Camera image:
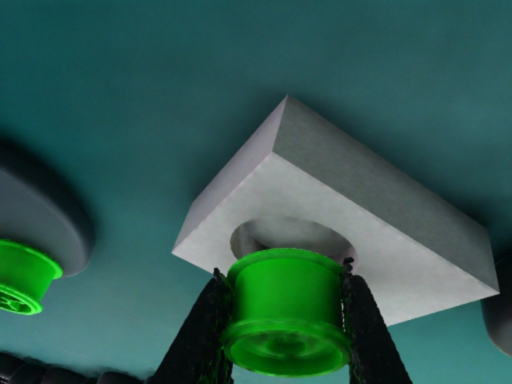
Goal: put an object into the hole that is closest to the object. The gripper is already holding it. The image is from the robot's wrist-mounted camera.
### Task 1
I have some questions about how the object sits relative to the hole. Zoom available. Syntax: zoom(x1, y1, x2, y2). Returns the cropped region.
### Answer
zoom(220, 164, 440, 384)
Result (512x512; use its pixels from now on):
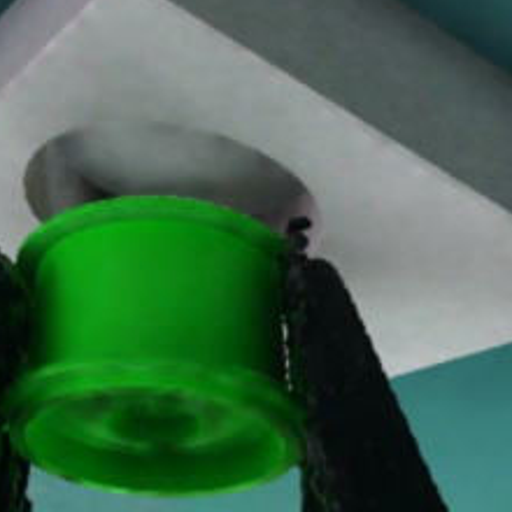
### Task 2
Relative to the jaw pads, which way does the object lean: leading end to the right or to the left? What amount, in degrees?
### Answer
0.3° right
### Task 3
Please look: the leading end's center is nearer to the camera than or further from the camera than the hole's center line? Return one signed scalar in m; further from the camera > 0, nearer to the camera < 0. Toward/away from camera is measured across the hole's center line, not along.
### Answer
0.000
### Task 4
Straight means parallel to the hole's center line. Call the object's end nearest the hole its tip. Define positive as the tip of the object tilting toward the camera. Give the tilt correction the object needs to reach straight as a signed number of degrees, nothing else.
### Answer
2.4
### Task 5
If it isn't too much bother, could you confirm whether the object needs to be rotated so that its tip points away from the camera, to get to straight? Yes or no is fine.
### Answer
No
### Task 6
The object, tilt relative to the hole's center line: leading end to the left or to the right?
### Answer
left
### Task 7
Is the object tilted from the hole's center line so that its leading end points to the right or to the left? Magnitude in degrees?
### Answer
8.3° left
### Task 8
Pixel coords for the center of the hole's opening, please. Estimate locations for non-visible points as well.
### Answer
[168, 214]
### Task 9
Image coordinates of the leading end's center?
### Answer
[157, 267]
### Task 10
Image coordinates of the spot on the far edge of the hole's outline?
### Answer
[155, 284]
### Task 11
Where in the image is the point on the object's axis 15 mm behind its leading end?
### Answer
[154, 386]
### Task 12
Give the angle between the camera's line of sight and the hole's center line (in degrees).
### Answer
58.4
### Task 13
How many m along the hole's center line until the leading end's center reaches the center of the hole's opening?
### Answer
0.008 m
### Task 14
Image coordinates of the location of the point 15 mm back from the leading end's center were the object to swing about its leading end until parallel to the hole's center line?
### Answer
[134, 385]
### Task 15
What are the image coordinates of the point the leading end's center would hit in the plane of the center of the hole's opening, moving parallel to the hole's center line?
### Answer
[167, 213]
